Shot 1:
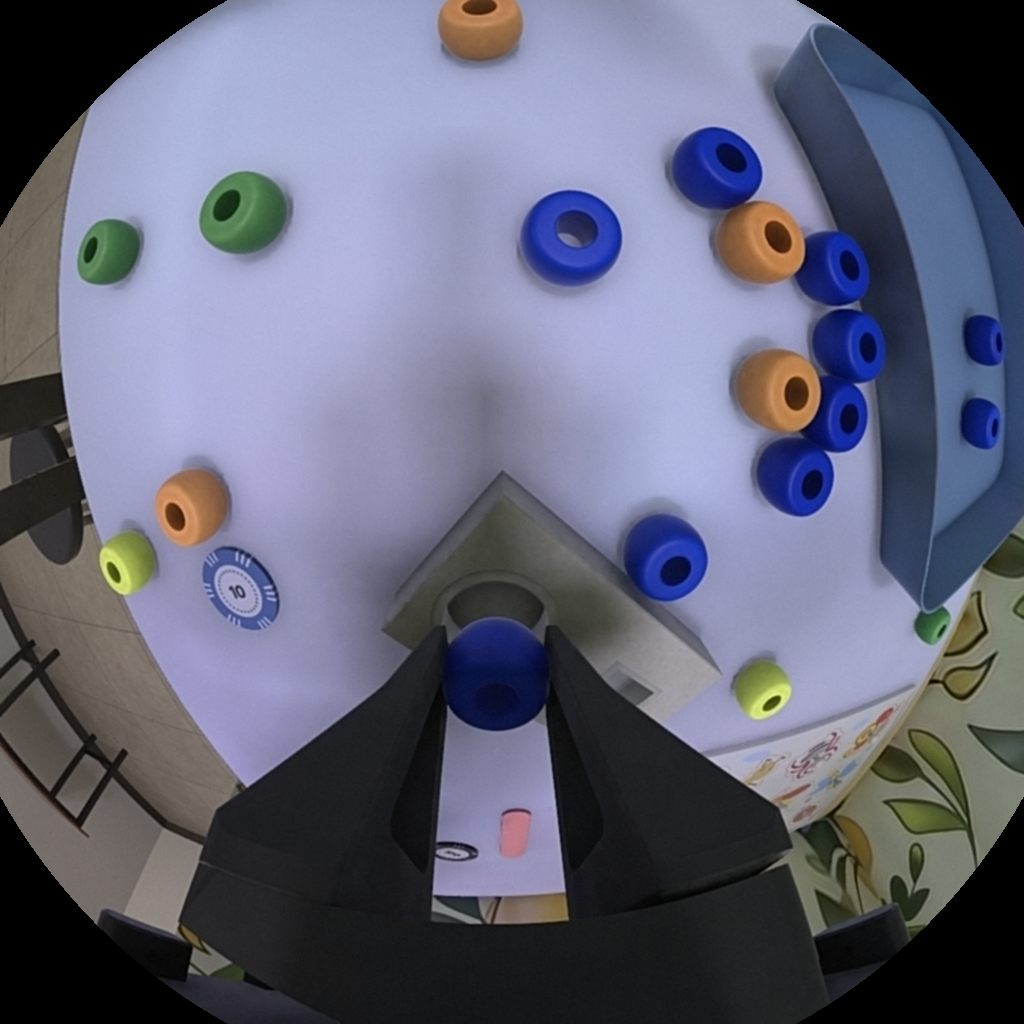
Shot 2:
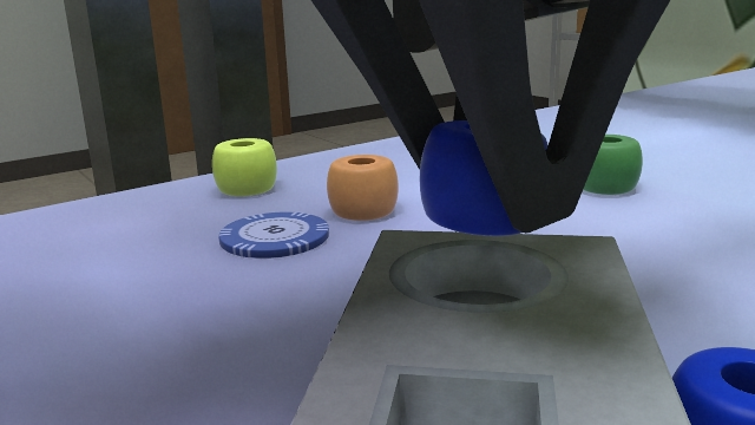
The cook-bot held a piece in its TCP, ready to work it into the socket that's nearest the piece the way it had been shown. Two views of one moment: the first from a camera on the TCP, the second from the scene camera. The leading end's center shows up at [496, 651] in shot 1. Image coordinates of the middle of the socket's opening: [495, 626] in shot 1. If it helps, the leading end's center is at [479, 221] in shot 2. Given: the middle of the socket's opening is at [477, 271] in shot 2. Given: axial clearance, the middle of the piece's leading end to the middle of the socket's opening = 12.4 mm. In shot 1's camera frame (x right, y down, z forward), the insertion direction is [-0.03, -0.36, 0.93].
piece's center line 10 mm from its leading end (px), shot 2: [483, 178]
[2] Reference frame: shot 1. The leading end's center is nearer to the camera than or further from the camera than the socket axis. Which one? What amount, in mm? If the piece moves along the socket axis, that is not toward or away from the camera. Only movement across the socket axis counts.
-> nearer, 0.2 mm
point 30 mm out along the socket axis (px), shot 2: [479, 144]
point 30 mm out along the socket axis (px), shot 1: [494, 696]
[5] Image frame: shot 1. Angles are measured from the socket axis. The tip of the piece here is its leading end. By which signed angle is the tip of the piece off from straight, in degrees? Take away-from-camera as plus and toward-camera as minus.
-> +5.9°
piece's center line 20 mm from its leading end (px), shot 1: [496, 697]
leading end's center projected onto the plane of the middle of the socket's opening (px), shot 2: [478, 272]
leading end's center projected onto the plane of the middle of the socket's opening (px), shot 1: [496, 625]
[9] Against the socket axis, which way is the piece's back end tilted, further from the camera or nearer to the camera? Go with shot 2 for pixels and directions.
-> further
